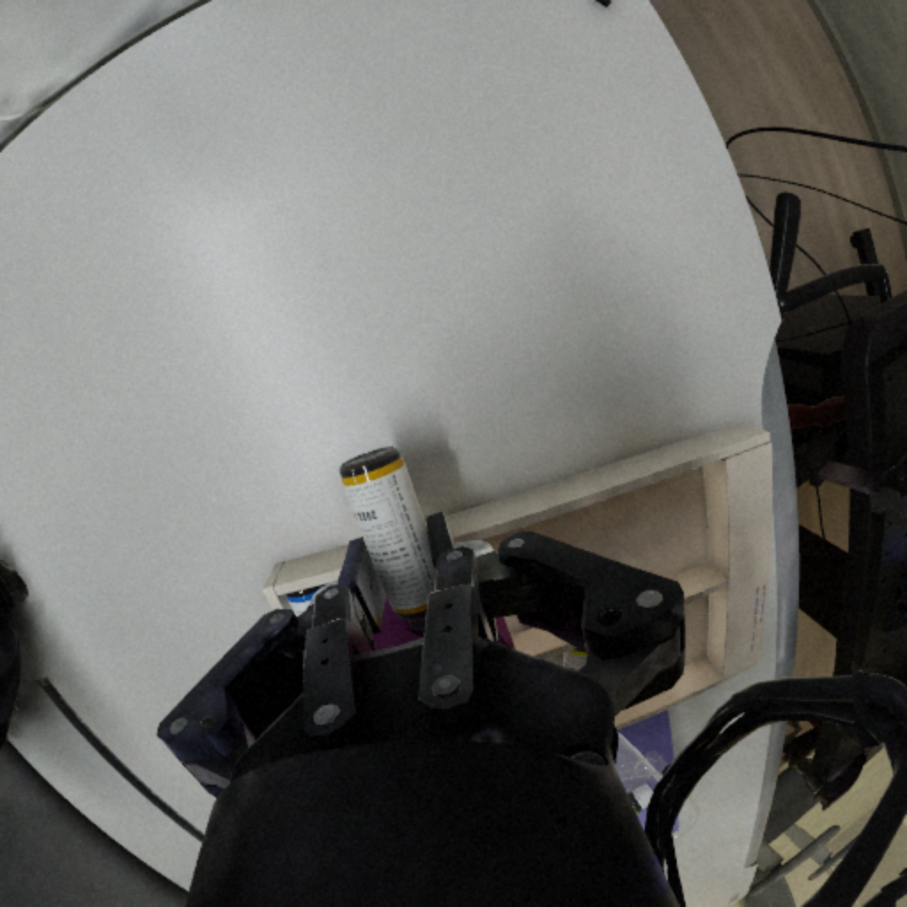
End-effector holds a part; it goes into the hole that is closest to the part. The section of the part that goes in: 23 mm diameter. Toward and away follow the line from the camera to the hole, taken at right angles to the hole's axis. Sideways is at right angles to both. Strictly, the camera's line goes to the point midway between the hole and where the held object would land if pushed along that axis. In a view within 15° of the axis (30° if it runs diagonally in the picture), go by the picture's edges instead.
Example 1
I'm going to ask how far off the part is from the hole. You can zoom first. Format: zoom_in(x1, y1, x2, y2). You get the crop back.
zoom_in(290, 390, 630, 730)
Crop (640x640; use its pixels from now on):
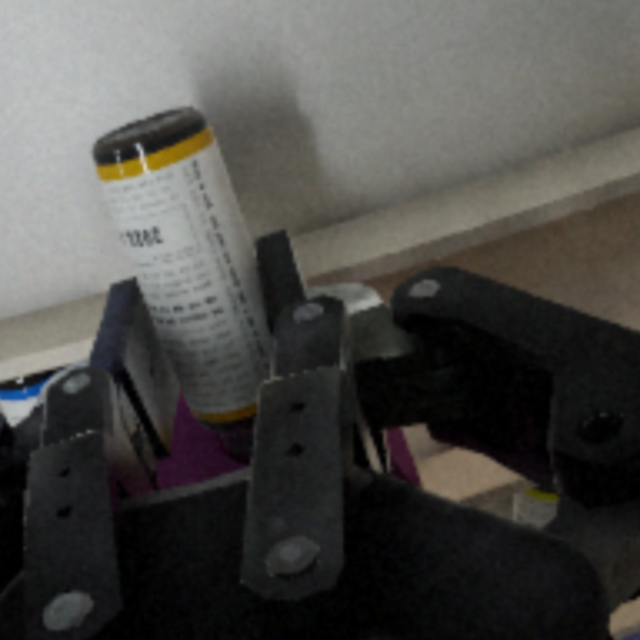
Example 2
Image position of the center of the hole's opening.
(268, 420)
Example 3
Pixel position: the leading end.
(260, 432)
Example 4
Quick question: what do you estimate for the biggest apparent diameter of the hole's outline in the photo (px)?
111
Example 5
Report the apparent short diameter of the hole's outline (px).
83
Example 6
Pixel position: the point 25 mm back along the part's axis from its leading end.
(220, 332)
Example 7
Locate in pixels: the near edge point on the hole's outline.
(286, 460)
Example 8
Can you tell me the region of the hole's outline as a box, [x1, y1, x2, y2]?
[215, 378, 322, 465]
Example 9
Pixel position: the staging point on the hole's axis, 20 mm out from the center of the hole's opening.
(243, 362)
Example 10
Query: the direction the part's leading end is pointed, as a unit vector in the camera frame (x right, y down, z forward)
[0.30, 0.94, 0.19]
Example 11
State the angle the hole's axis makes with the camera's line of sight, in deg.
41
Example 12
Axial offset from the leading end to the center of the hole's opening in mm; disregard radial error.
5.3 mm
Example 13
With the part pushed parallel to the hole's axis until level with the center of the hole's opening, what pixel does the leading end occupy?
(266, 447)
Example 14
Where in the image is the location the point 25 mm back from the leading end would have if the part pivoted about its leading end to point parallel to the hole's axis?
(225, 356)
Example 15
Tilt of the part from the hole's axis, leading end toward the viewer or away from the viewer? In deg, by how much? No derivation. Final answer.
21 degrees toward
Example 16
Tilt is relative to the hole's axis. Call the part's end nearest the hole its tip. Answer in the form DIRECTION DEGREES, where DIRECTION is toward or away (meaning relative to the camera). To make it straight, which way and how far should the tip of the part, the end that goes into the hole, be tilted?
away 21
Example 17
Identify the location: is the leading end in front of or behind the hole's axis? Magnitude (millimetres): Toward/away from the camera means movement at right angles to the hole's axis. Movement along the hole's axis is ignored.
6.9 mm in front
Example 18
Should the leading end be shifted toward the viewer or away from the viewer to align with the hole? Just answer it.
away
